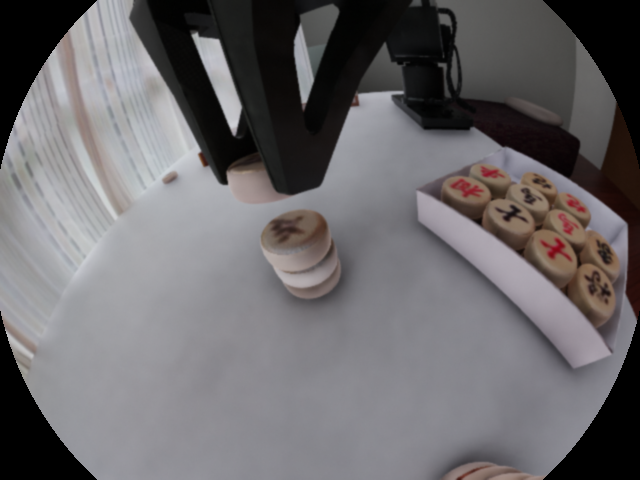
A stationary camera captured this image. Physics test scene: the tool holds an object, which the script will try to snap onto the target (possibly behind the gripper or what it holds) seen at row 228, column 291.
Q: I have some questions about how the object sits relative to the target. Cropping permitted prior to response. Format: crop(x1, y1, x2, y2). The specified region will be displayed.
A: crop(200, 140, 360, 300)
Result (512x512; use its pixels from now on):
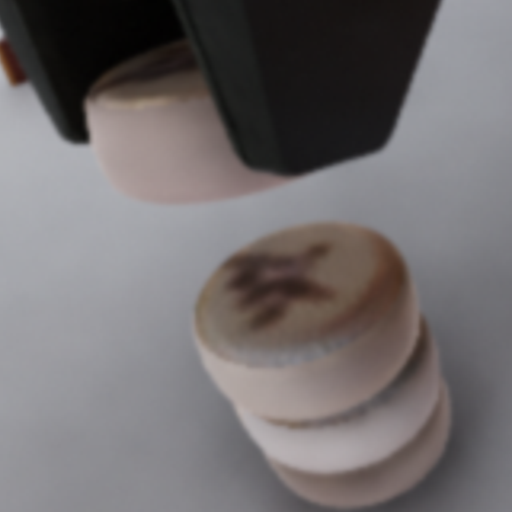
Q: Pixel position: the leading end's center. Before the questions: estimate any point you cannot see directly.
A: (237, 150)
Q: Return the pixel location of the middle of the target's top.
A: (294, 282)
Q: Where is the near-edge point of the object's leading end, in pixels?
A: (256, 201)
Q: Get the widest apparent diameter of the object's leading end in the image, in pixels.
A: 266
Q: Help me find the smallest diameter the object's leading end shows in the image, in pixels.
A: 93
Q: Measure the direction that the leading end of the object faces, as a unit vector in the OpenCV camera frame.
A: [0.12, 0.81, 0.58]
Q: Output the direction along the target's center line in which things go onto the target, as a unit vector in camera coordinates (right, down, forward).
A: [0.19, 0.72, 0.67]
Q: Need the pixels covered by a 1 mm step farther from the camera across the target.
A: 5.3
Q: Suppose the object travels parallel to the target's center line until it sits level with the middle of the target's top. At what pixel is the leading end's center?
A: (289, 293)
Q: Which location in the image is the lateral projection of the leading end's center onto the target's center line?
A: (243, 141)
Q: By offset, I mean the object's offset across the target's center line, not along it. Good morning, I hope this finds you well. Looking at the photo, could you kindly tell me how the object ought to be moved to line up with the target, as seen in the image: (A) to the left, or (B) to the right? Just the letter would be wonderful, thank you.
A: B
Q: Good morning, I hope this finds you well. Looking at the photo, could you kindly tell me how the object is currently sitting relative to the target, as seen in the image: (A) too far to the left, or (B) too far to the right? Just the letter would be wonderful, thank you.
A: A
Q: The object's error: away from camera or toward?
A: Toward the camera.
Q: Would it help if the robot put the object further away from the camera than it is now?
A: Yes
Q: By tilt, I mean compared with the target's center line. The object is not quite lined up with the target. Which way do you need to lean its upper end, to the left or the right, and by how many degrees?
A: To the left, 6°
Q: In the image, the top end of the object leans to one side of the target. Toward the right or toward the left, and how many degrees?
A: Toward the right, 6°
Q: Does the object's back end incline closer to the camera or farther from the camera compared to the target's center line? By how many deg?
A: 6° farther
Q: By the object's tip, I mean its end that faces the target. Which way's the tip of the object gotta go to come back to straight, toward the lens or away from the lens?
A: Away
